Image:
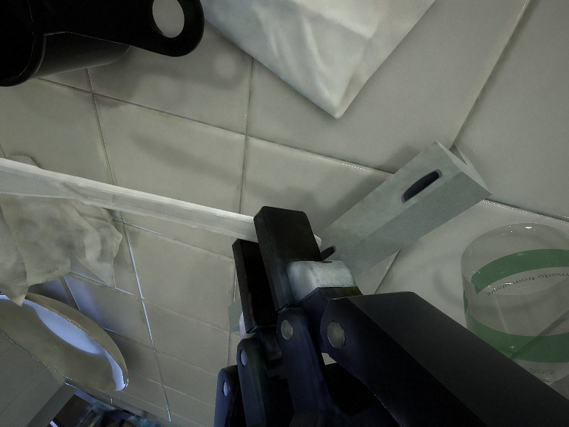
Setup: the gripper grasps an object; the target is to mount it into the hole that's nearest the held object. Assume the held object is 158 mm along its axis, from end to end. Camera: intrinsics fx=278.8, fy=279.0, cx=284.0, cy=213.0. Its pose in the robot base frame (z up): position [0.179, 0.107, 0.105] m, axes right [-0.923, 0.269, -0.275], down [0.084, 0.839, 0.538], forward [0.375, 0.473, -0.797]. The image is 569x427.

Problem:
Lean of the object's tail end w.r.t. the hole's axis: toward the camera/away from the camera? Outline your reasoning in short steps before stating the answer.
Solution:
Leading end at [320, 244]
50 mm back along its center line: [212, 220]
If it were straight, that would be at [218, 222]
The difference has a component of 7.9 px away from the camera
At about 1.15 px/mm, that's 7.9 / 1.15 = 6.9 mm
Its tail end leans asin(6.9 / 50) = 8° that way, so its leading end points toward the camera
=> away
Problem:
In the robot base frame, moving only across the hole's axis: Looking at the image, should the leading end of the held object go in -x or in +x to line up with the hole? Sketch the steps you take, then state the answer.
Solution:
Move down in the image ≈ 5.0 mm, along [0.22, 0.72, 0.66]
Move away from the camera ≈ 5.4 mm, along [0.85, 0.19, -0.49]
x: 5.0 × 0.22 + 5.4 × 0.85 = 5.7 mm
=> +x
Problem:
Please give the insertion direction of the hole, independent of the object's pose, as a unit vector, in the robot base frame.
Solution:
[-0.48, 0.67, -0.57]
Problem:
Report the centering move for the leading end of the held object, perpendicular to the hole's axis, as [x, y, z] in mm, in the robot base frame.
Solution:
[5.7, 4.6, 0.6]
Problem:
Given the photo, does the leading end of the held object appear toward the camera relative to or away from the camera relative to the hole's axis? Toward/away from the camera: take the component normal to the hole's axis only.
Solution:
toward
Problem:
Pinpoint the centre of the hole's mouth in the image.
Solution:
[323, 255]
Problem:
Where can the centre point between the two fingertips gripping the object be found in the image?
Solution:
[268, 227]
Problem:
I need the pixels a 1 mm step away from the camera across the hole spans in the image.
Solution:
1.5
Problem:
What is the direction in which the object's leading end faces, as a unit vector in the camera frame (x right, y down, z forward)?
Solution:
[0.85, 0.23, 0.48]
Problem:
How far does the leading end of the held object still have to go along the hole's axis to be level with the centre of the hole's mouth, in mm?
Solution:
8.8 mm
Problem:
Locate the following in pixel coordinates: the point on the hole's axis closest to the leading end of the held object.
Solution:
[309, 253]
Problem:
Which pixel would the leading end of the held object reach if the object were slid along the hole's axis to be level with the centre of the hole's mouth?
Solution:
[333, 247]
